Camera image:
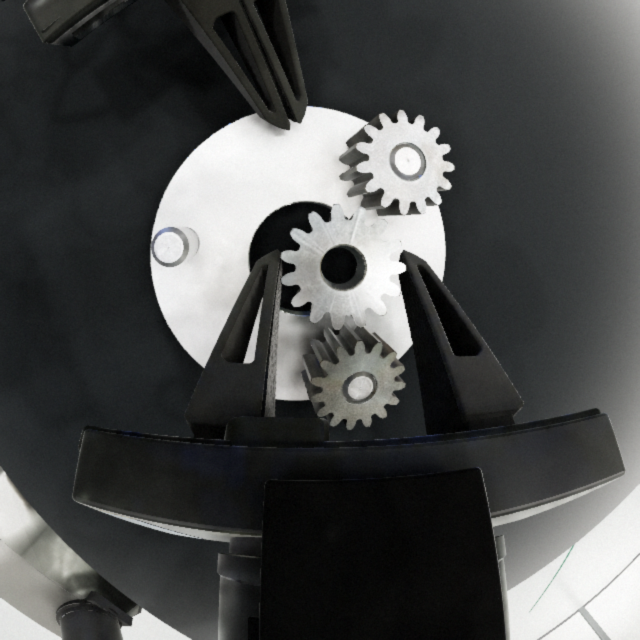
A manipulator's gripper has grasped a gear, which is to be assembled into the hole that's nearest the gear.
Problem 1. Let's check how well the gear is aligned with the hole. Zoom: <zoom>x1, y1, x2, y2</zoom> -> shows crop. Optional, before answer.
<zoom>180, 100, 450, 370</zoom>
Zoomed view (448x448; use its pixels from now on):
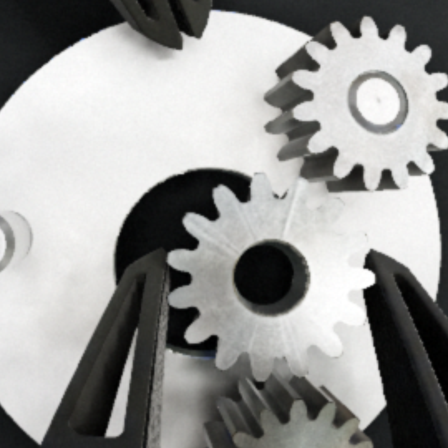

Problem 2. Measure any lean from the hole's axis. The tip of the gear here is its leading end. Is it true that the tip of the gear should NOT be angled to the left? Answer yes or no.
no

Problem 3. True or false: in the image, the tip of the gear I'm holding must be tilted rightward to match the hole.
False

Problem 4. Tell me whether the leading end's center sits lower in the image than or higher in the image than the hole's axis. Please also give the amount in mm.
2 mm lower

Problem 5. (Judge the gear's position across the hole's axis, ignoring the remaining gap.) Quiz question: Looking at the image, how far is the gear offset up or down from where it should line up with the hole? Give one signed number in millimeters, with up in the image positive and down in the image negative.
-2 mm

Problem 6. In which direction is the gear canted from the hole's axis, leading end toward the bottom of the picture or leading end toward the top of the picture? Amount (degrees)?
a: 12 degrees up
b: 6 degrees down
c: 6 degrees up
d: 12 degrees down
b

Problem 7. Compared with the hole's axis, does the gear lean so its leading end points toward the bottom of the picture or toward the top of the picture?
Down
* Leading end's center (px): (263, 274)
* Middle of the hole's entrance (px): (211, 264)
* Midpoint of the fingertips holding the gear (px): (267, 259)
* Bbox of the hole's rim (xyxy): [114, 168, 303, 356]
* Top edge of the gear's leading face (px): (263, 188)
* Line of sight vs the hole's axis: 10 degrees
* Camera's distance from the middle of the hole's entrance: 14.3 cm
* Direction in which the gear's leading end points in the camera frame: [0.00, -0.19, 0.98]

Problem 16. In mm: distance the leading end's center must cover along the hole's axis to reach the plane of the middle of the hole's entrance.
Can't tell exactly when looking along the axis: probably 5 to 21 mm. A look from the side would settle it.
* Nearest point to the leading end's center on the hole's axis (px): (217, 269)
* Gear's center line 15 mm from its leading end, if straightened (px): (280, 283)
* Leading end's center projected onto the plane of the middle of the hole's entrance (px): (253, 269)
